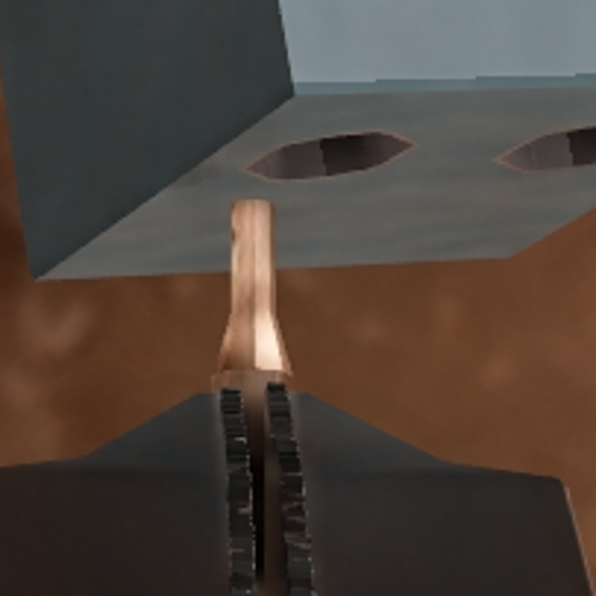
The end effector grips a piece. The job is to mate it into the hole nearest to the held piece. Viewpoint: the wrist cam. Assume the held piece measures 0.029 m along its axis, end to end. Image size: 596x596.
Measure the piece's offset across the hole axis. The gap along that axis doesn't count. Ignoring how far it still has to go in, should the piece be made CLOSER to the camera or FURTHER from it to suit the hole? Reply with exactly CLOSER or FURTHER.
FURTHER

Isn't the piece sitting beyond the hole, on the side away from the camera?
No

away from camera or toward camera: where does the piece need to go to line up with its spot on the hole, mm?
away from camera, 3.0 mm

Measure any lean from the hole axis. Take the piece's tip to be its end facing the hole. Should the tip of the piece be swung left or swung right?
It should be swung left.

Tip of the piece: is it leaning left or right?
Right.

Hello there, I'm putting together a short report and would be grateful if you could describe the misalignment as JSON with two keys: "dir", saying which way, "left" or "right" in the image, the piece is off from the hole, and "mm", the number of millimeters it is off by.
{"dir": "left", "mm": 4.6}

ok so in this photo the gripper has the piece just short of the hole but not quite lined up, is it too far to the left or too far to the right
too far to the left

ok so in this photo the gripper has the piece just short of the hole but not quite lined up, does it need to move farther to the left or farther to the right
farther to the right
